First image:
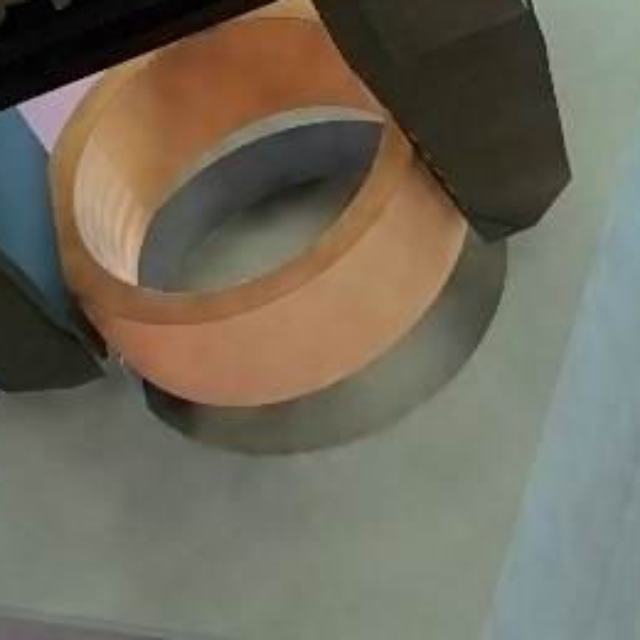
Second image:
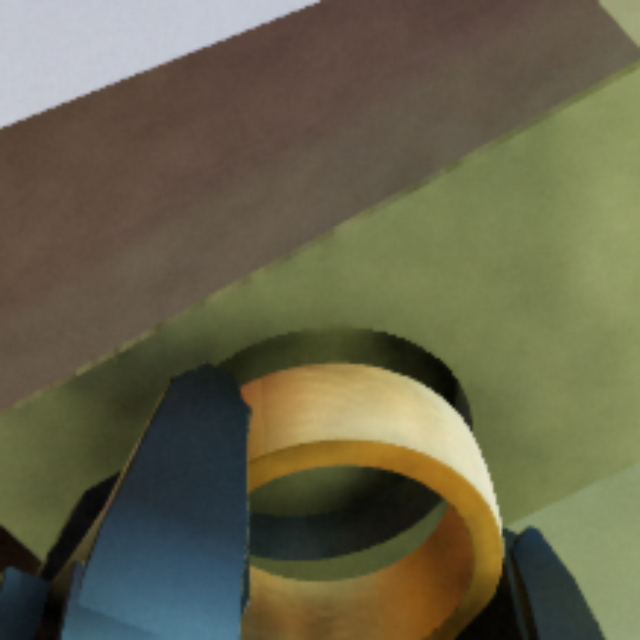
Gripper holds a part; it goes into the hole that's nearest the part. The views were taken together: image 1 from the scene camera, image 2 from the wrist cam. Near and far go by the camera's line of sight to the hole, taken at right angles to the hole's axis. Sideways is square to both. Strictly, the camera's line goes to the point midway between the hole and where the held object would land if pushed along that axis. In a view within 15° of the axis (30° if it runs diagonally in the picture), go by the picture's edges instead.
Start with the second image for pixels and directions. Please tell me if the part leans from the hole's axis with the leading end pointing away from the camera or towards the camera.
Away

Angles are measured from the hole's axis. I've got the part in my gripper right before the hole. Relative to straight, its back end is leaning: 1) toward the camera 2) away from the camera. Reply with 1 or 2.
1

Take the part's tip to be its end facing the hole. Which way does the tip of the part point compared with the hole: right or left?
Right
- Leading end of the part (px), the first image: [284, 237]
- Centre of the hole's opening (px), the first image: [309, 280]
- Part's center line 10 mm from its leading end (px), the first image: [246, 180]
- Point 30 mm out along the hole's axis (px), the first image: [222, 99]
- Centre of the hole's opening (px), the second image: [320, 453]
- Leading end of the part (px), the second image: [327, 489]
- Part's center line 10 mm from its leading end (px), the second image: [333, 543]
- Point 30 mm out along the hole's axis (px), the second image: [358, 631]
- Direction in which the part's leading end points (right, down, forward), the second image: [-0.08, -0.55, 0.83]
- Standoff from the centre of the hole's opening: 7.5 mm
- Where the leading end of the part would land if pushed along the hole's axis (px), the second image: [319, 450]
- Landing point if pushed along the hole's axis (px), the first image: [305, 279]

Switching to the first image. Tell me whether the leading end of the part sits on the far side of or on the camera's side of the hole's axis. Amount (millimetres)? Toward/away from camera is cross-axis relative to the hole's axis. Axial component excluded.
0.4 mm to the far side
